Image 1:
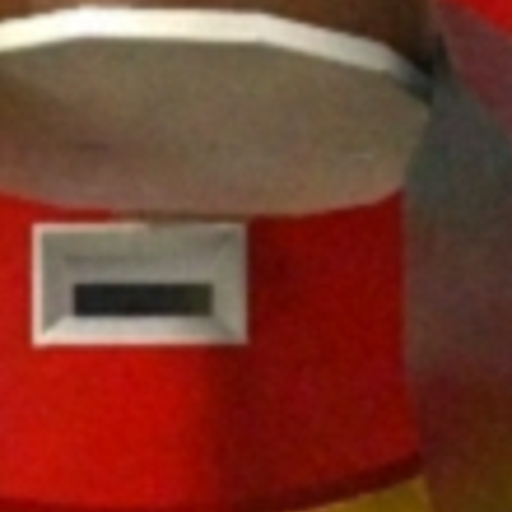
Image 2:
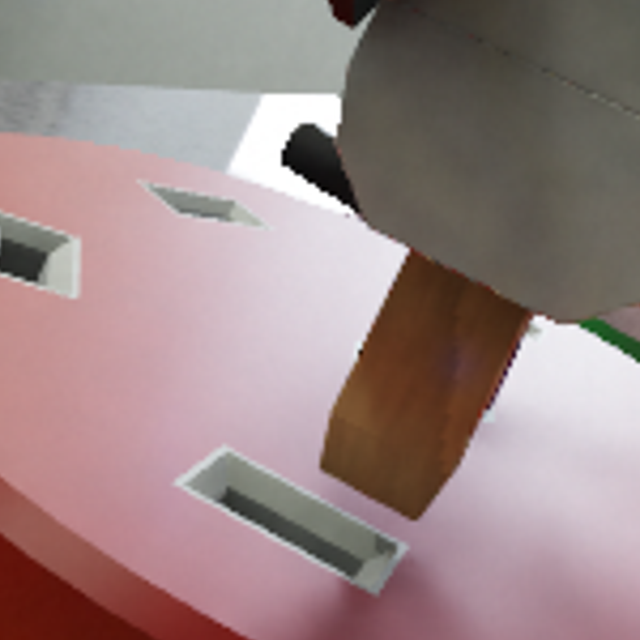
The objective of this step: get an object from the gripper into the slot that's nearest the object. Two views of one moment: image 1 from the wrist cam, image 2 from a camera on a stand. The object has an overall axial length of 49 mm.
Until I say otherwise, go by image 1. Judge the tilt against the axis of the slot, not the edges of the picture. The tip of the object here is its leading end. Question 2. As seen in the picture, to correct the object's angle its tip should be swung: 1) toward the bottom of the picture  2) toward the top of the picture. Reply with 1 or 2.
2
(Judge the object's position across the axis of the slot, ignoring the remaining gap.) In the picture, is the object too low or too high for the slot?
It's too high in the picture.
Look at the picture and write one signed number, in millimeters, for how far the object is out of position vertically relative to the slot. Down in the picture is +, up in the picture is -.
-4.5 mm
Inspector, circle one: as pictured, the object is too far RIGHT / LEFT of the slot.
Right
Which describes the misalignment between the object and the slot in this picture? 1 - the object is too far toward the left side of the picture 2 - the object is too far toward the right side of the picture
2
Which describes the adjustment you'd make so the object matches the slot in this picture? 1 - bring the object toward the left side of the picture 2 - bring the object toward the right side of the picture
1
